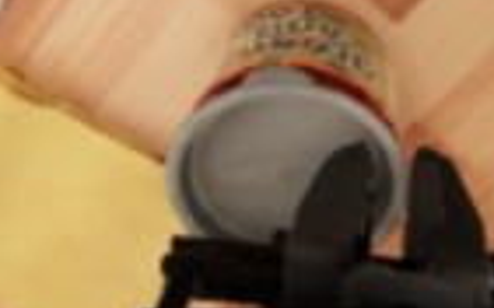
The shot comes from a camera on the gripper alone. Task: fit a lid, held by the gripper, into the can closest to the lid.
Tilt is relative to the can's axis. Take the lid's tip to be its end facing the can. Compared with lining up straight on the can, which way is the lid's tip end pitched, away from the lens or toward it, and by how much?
Toward the lens, 5°

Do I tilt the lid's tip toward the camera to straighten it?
No.

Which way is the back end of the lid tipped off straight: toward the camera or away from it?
The back end is tipped away from the camera.
